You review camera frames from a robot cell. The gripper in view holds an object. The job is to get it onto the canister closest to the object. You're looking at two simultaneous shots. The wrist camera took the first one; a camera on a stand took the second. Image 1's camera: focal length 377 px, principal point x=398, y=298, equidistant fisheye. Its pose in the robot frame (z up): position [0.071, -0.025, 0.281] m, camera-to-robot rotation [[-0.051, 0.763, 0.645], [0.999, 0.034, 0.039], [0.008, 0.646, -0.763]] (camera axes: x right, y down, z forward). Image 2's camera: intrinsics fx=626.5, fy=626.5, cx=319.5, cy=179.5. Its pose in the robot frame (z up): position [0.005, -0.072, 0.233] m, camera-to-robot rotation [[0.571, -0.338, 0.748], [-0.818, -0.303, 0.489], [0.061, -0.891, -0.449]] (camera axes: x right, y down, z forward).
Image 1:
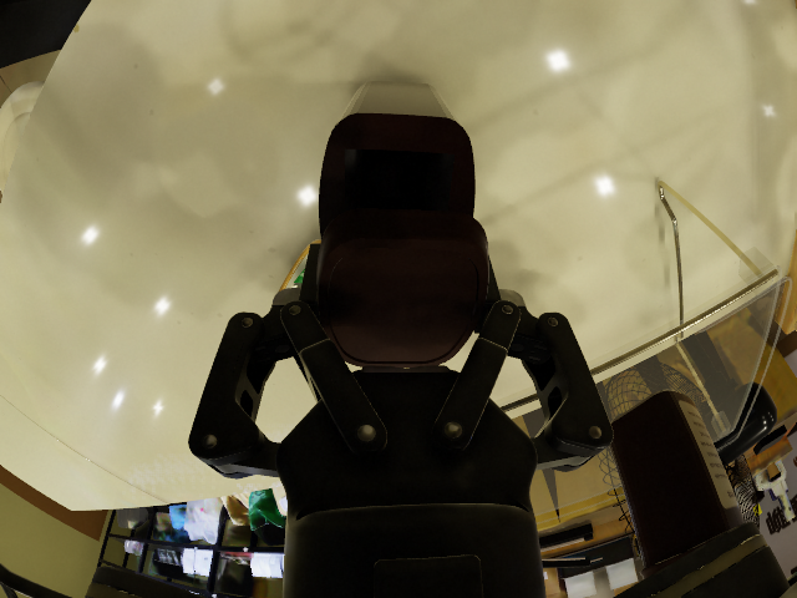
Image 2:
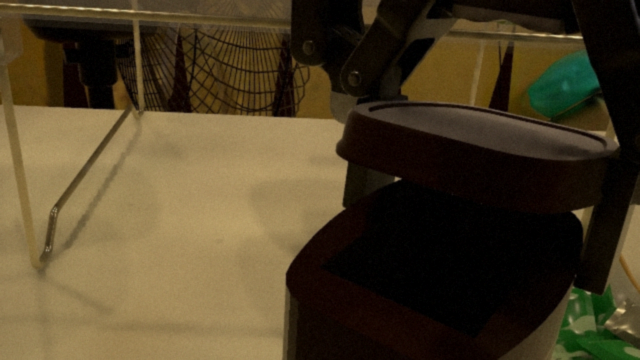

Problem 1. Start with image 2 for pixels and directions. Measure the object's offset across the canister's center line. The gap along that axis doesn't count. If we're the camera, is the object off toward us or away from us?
away from us

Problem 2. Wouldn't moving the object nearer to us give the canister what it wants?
Yes

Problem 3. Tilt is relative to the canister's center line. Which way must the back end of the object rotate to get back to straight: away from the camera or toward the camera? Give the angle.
Toward the camera, 13°

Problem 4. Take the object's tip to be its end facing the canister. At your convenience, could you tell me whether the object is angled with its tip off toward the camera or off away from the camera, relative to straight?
Toward

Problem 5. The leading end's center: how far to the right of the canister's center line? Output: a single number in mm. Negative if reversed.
5.9

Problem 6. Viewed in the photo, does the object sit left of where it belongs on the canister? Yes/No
No

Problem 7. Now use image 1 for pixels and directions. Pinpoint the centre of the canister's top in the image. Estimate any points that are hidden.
x=395, y=222

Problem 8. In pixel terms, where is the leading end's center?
x=400, y=295

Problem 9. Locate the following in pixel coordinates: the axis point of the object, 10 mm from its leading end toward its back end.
x=400, y=314

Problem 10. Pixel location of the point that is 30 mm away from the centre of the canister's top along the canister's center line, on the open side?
x=396, y=263

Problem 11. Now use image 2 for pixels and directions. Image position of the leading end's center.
x=484, y=165

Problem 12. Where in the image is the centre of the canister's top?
x=447, y=245

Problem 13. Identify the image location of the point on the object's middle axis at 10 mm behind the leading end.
x=492, y=132

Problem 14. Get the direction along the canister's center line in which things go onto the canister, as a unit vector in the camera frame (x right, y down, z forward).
[-0.06, 0.89, 0.45]

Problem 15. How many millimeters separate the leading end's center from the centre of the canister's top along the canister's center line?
13.1 mm

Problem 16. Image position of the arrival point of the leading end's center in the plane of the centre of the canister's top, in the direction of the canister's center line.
x=476, y=203

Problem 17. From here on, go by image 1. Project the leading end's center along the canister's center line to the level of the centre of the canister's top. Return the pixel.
x=399, y=277
